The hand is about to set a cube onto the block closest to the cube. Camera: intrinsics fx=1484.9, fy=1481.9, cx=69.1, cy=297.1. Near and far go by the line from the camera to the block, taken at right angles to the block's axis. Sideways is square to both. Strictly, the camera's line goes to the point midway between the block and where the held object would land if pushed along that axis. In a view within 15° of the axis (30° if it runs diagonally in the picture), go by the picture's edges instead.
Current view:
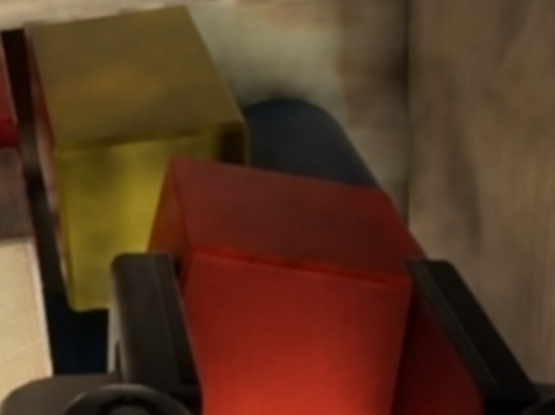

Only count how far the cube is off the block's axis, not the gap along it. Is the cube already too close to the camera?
Yes
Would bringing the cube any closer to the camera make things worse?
Yes
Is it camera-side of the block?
Yes.
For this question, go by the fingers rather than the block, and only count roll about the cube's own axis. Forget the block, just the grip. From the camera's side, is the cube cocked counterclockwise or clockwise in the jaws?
clockwise
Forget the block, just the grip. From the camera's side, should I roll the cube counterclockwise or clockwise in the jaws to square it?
counterclockwise
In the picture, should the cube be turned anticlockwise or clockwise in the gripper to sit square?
anticlockwise
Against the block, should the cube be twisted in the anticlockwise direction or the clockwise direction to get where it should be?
anticlockwise
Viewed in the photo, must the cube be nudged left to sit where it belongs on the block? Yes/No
Yes
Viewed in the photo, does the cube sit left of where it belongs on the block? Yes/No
No
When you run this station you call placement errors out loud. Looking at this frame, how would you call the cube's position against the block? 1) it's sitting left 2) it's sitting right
2
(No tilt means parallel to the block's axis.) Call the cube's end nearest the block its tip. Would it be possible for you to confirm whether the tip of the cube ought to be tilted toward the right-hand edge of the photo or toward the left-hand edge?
It ought to be tilted toward the left-hand edge.
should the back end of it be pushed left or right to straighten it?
right
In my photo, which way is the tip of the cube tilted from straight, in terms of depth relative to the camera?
Away from the camera
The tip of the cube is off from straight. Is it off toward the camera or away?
away
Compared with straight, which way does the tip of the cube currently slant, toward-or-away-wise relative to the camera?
Away from the camera
